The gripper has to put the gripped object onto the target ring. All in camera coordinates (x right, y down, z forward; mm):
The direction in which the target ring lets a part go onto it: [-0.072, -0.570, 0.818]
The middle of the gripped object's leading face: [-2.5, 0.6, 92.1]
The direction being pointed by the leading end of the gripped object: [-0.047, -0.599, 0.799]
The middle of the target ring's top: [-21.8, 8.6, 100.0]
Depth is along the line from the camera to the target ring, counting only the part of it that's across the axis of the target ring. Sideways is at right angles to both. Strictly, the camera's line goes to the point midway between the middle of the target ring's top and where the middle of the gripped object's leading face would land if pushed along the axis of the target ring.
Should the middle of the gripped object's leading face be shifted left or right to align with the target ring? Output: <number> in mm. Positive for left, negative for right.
+18
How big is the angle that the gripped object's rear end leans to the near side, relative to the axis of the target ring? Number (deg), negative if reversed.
-2
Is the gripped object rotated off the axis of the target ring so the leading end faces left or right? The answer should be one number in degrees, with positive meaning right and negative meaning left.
+1
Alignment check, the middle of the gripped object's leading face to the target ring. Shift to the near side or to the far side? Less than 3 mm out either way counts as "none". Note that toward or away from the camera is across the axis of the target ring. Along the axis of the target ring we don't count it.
Far side
